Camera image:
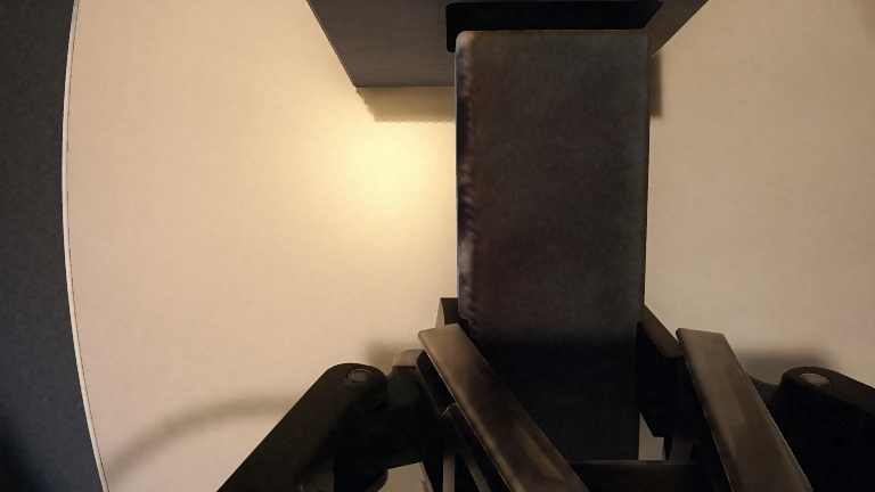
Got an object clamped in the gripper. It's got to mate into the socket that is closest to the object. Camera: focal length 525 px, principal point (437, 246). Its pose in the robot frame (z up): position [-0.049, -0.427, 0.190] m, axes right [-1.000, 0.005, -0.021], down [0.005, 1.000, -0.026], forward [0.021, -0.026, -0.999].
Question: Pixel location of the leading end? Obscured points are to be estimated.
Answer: (545, 41)

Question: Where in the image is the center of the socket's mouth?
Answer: (544, 29)

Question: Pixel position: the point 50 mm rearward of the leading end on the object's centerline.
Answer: (543, 221)

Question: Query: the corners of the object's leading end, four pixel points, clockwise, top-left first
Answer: (457, 28), (654, 25), (619, 51), (454, 54)

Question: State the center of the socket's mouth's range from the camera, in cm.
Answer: 15.8 cm

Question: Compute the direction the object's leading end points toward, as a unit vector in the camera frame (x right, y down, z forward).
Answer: [-0.01, -0.99, -0.12]

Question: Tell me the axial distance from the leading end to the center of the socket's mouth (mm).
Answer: 3 mm

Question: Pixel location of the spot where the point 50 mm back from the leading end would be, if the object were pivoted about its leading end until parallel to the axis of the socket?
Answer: (547, 221)

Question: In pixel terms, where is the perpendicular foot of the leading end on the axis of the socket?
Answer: (544, 38)

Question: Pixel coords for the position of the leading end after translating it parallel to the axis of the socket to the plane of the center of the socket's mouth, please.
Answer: (545, 32)

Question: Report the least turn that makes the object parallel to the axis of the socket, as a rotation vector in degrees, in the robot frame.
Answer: [8, 0, 0]

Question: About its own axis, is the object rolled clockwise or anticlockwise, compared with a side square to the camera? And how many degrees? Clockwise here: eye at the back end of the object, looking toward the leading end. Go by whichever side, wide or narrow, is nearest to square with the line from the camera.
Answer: clockwise, 11 degrees

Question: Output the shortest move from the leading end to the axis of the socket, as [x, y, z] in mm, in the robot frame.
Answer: [0.6, 0.0, 1.9]

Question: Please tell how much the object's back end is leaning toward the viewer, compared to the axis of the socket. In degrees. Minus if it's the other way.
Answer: -8

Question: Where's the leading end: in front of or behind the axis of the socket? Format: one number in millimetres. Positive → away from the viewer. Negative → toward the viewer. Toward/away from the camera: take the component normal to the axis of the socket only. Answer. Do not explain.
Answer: +2

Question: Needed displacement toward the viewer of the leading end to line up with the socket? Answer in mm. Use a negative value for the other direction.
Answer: +2

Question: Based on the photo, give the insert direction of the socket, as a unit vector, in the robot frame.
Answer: [0.00, -1.00, 0.00]
